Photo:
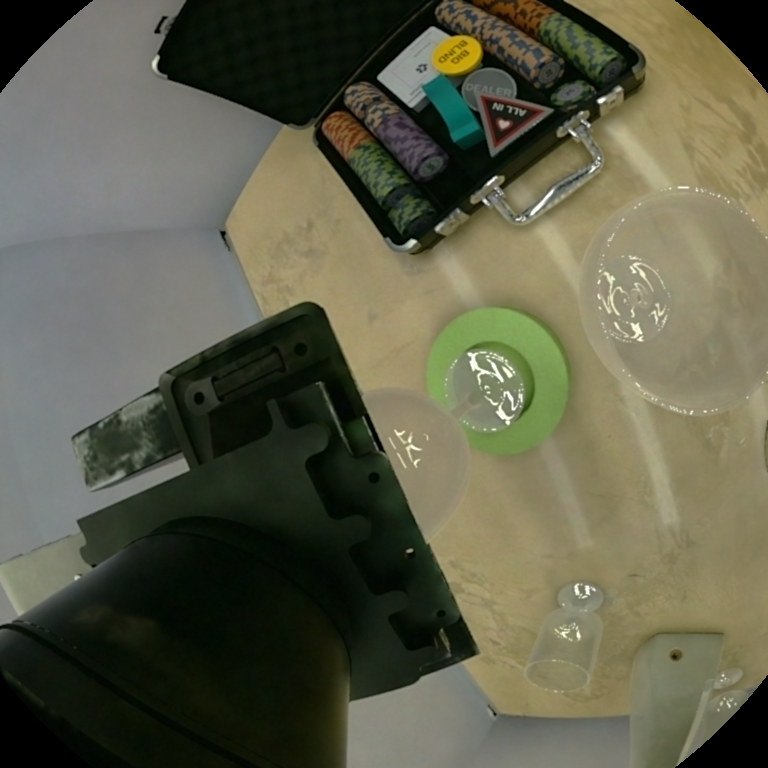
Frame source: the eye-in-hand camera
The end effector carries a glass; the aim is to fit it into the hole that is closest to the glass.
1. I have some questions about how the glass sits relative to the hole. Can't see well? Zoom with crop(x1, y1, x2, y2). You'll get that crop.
crop(370, 310, 590, 530)
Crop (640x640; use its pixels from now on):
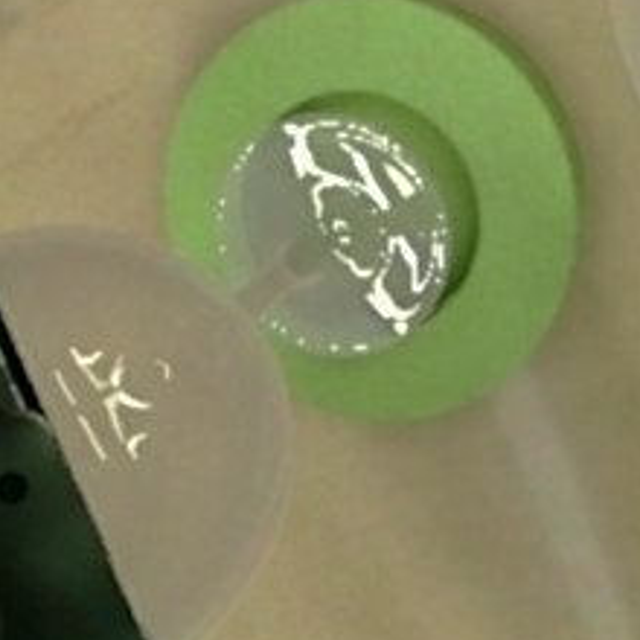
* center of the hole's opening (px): (355, 217)
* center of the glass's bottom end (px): (329, 236)
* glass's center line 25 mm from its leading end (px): (300, 261)
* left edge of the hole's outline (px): (241, 196)
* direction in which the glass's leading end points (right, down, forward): [0.57, -0.25, 0.78]
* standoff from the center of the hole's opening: 7.1 mm
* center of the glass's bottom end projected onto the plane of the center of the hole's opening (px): (337, 229)
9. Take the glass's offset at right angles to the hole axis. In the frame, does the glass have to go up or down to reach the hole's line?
It has to go up in the frame.
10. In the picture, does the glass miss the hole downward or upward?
It misses downward in the picture.
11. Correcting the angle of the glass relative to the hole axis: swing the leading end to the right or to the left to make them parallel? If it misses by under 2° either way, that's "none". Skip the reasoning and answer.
none
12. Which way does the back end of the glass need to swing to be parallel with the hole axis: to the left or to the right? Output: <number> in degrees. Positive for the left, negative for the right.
1
